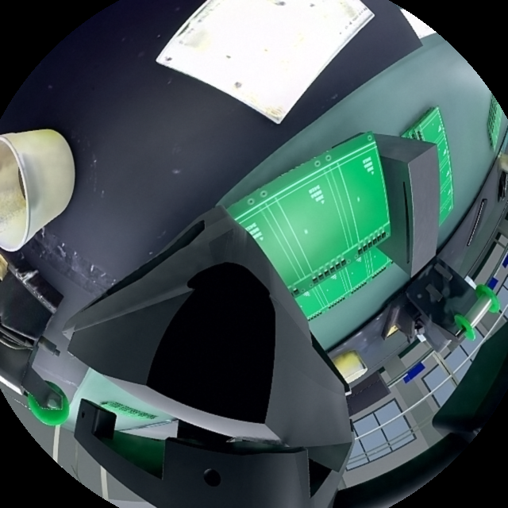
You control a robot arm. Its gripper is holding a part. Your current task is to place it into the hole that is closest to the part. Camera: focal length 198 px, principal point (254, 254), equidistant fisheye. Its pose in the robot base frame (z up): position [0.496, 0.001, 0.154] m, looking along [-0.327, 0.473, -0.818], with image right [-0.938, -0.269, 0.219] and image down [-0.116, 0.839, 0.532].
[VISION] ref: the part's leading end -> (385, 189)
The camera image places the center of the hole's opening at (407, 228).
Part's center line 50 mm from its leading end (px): (326, 226)
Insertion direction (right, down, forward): [0.84, -0.53, -0.12]
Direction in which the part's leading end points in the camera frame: [0.85, -0.51, -0.10]
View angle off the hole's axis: 56°
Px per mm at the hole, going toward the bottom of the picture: 1.3
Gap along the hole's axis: 11 mm
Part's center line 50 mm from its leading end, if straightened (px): (327, 228)
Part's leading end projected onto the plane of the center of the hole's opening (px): (395, 182)

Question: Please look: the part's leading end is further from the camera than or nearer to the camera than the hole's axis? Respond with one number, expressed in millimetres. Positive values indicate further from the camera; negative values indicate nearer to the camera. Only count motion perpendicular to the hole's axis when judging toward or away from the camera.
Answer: -21

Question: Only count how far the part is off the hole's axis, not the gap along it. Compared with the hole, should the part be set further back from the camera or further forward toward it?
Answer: Further back

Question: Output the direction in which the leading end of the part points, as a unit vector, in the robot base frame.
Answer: [-0.71, -0.71, 0.00]

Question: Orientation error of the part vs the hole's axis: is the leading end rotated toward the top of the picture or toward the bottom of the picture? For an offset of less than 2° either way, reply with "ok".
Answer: ok

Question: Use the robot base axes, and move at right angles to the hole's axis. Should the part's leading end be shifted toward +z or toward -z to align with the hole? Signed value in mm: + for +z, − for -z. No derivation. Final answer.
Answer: 9

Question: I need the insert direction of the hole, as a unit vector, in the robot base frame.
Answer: [-0.68, -0.73, 0.00]
